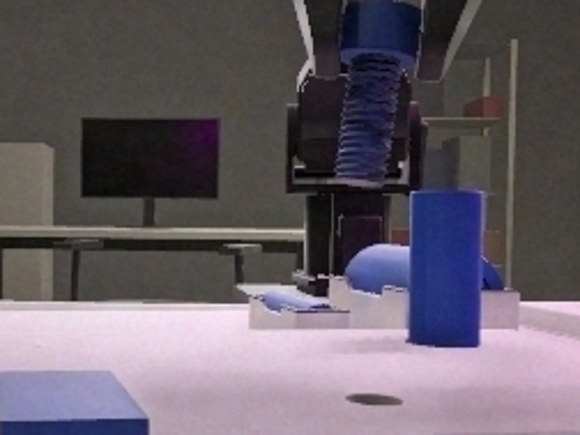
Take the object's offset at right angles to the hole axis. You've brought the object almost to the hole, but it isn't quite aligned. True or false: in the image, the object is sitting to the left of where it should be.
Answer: True
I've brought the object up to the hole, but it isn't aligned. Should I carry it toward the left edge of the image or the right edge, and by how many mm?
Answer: The right edge, 2.9 mm
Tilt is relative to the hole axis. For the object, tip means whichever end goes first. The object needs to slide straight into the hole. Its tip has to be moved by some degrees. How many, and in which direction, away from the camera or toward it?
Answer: 6 degrees, away from the camera.
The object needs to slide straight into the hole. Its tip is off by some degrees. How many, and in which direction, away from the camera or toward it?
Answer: 6 degrees, toward the camera.
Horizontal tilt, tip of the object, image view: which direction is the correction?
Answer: Right
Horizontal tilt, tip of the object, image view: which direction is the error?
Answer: Left
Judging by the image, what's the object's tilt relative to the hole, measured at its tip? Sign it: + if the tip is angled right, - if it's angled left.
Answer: -7°
